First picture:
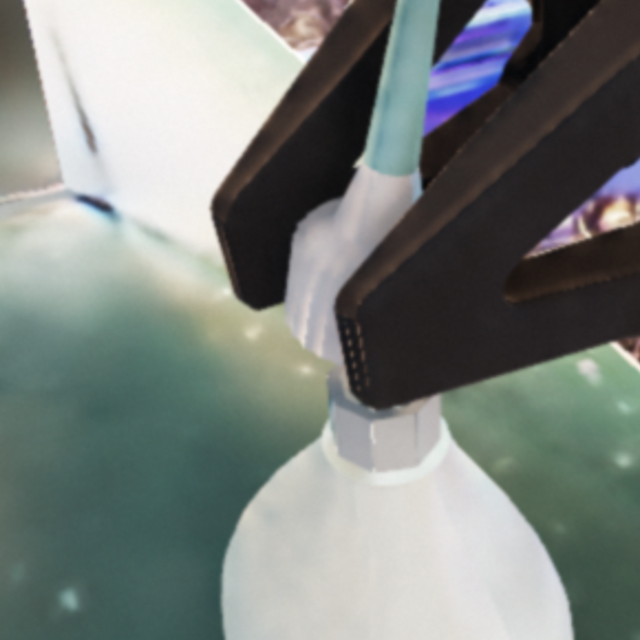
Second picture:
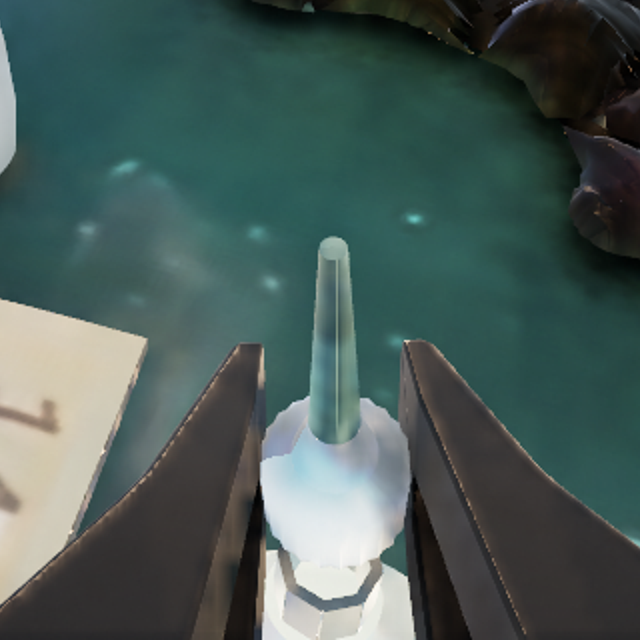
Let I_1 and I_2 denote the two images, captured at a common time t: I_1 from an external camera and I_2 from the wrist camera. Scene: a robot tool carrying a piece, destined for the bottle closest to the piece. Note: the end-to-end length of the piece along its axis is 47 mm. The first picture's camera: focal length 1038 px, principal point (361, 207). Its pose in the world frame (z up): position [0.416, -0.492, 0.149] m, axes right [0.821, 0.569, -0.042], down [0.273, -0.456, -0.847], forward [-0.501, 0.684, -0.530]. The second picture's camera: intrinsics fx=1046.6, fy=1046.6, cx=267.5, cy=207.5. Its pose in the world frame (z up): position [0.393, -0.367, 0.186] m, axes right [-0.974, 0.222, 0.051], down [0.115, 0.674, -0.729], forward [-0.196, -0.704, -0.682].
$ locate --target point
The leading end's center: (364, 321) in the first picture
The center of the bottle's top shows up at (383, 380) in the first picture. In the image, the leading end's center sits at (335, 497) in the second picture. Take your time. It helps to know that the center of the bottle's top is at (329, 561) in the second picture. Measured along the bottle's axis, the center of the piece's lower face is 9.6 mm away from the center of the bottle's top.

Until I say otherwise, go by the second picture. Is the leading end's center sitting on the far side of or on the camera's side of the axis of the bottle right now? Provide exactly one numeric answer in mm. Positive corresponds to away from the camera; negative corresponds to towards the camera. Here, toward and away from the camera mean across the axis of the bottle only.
2.4
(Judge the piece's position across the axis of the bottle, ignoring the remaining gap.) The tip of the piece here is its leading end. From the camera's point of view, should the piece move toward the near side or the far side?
Toward the near side.
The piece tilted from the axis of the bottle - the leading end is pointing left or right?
right
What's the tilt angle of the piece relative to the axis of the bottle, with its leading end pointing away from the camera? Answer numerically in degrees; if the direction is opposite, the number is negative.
9
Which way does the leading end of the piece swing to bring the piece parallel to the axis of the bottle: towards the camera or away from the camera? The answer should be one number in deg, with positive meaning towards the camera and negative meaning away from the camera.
9
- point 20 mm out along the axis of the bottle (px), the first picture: (376, 225)
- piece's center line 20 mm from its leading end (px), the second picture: (334, 412)
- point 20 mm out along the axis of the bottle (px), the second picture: (347, 464)
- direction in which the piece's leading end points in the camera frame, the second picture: [0.05, 0.62, 0.78]
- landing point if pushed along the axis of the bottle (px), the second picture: (327, 541)
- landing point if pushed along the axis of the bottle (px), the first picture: (367, 392)
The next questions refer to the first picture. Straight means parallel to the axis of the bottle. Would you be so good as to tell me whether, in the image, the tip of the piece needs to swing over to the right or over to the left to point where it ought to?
It needs to swing 10° over to the right.
